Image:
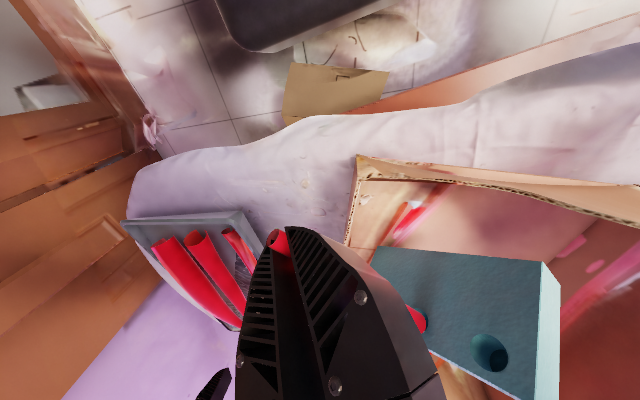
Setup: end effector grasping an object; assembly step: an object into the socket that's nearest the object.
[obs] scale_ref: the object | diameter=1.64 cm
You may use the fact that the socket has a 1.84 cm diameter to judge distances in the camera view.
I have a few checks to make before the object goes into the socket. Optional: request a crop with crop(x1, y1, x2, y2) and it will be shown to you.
crop(360, 280, 460, 380)
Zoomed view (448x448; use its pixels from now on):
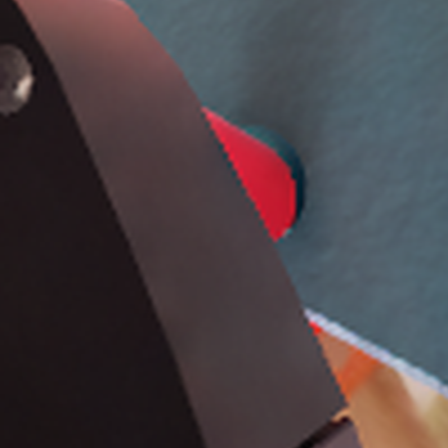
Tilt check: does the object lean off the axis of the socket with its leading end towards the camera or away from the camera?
away
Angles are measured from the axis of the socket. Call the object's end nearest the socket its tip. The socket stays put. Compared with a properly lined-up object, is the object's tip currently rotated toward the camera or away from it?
The tip is rotated 7.8° away from the camera.
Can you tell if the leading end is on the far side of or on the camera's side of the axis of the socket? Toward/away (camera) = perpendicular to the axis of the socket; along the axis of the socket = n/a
camera's side
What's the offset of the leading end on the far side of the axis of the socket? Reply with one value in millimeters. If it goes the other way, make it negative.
-2
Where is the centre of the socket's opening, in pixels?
(254, 182)
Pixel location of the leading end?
(246, 191)
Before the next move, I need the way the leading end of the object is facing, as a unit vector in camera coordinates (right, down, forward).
[0.69, 0.57, 0.45]
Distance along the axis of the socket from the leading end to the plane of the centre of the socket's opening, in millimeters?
4 mm
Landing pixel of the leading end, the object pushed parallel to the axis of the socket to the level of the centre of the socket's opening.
(259, 200)
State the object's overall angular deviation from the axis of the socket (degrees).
8.0°
